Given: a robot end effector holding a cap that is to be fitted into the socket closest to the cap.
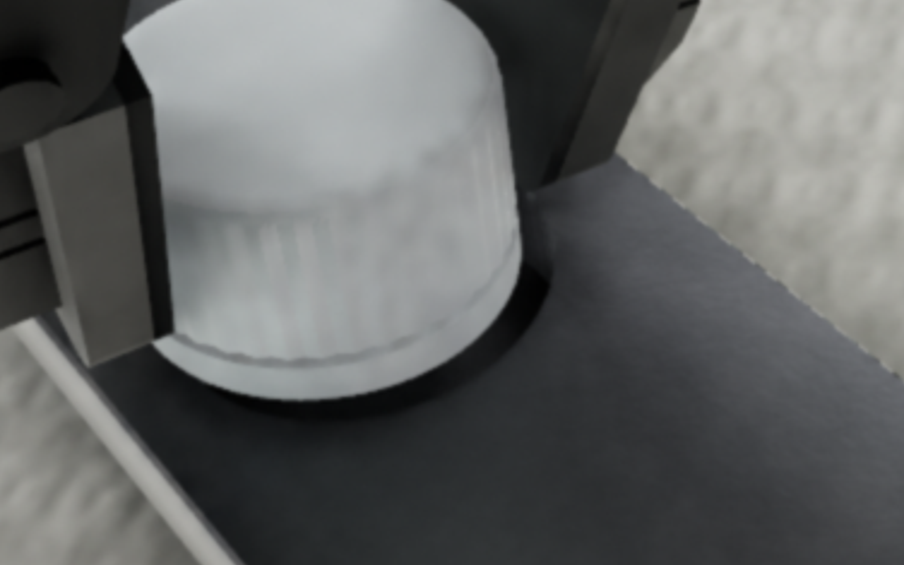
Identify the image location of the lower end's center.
(327, 263)
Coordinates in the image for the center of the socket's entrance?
(360, 272)
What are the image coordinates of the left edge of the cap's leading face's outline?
(133, 306)
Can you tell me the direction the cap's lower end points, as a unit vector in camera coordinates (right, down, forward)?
[0.02, 0.62, 0.79]
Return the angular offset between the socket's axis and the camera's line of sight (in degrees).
48.1°
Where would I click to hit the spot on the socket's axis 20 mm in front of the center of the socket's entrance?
(299, 75)
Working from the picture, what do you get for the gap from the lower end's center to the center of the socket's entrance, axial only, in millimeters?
1.7 mm
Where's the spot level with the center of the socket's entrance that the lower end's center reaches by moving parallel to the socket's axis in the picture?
(332, 278)
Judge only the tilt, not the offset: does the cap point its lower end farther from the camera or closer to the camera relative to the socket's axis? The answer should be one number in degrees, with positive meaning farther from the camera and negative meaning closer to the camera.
-1.4
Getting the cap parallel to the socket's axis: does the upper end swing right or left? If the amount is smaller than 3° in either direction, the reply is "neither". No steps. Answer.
left
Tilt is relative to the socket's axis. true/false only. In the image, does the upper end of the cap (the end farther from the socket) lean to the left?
false
